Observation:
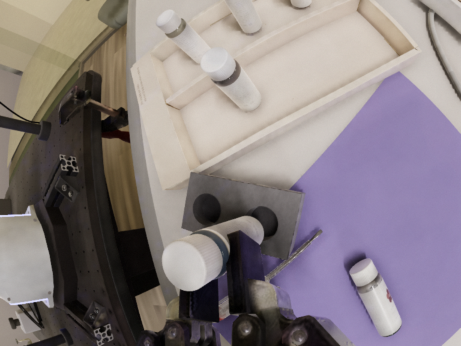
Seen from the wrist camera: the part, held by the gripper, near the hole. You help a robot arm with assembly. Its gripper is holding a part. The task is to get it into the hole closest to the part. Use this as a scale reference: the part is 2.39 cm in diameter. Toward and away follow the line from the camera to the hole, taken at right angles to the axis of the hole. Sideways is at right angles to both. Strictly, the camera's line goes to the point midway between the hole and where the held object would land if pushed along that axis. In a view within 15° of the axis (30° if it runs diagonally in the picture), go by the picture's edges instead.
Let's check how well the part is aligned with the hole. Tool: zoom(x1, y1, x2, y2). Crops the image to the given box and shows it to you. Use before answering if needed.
zoom(160, 170, 290, 300)
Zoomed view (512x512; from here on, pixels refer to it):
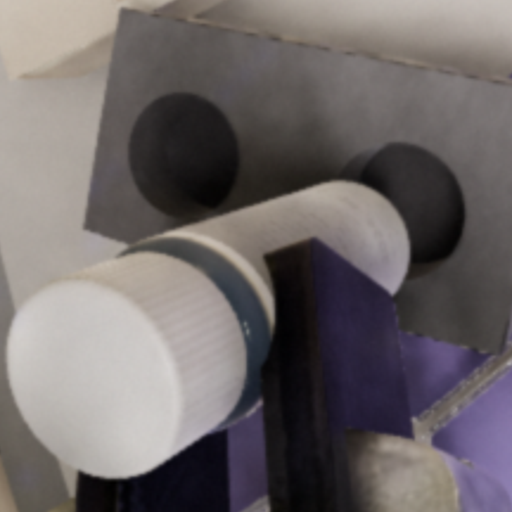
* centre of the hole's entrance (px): (395, 212)
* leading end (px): (347, 246)
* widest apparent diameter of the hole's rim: 139 px
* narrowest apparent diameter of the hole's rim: 134 px
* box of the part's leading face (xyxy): [286, 180, 412, 309]
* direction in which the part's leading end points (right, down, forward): [0.39, 0.07, 0.92]
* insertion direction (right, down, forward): [0.39, 0.08, 0.92]
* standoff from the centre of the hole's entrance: 9.1 mm
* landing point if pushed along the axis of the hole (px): (363, 237)
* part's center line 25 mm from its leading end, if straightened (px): (294, 274)
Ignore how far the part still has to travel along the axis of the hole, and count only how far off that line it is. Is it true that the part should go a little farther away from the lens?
No
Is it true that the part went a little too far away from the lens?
Yes
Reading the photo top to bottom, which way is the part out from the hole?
Toward the bottom
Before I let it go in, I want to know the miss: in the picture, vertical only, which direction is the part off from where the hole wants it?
Down
